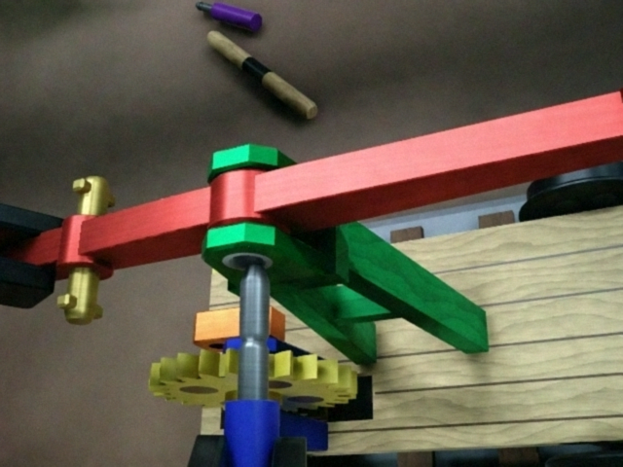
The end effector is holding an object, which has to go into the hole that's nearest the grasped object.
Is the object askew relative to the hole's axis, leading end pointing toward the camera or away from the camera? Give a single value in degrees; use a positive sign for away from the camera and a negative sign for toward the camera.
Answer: -6
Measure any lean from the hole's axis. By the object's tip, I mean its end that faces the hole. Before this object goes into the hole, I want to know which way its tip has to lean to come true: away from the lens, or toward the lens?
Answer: Away from the lens
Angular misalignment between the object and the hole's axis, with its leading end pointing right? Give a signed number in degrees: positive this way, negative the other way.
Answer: -1
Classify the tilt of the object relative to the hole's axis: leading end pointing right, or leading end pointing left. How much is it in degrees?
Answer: left, 1°
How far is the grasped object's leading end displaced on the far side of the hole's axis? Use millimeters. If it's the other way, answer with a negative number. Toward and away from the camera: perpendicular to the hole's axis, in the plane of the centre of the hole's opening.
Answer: 0.4
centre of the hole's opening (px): [247, 261]
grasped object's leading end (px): [255, 267]
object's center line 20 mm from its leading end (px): [253, 351]
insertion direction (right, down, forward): [0.01, -0.92, 0.39]
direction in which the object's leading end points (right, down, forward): [0.00, -0.96, 0.29]
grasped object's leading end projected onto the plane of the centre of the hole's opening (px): [255, 262]
